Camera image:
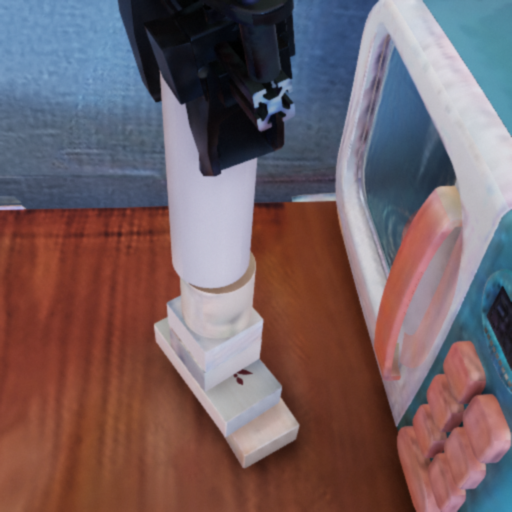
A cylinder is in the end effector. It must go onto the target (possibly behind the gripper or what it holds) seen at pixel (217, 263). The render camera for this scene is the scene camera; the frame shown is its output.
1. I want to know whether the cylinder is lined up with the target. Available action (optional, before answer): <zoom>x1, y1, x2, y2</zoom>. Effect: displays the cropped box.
<zoom>50, 130, 250, 330</zoom>
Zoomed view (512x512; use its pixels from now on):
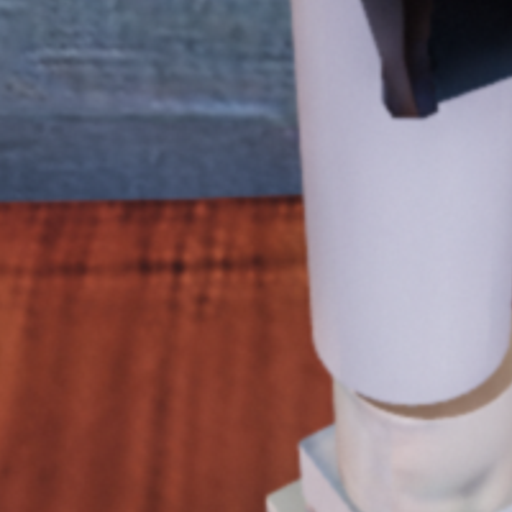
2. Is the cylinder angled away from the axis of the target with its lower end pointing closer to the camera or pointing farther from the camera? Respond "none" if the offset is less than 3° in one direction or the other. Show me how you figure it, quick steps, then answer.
Lower end at [412, 329]
30 mm back along its center line: [412, 183]
If it were straight, that would be at [412, 186]
The difference has a component of 2.9 px farther from the camera
At about 5.12 px/mm, that's 2.9 / 5.12 = 0.6 mm
Its top leans asin(0.6 / 30) = 1° that way, so its lower end points closer to the camera
So: none
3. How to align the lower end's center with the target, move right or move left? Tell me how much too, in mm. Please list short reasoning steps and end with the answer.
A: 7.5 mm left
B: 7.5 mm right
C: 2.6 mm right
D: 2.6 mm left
Lower end at [412, 329], target at [429, 342]
Gap along the axis ≈ 0.4 mm
Pushed straight on, it lands at [412, 331]
Its miss has a component of 17.3 px left
Scale that way ≈ 6.65 px/mm
Offset = 17.3 / 6.65 = 2.6 mm
So: C
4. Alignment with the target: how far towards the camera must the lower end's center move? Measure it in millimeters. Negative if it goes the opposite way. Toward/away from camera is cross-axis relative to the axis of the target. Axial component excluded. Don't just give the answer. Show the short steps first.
Lower end at [412, 329], target at [429, 342]
Gap along the axis ≈ 0.4 mm
Pushed straight on, it lands at [412, 331]
Its miss has a component of 10.9 px farther from the camera
Scale that way ≈ 5.06 px/mm
Offset = 10.9 / 5.06 = 2.2 mm
So: 2.2
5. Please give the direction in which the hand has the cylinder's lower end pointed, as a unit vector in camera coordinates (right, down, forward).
[-0.06, 0.67, 0.74]
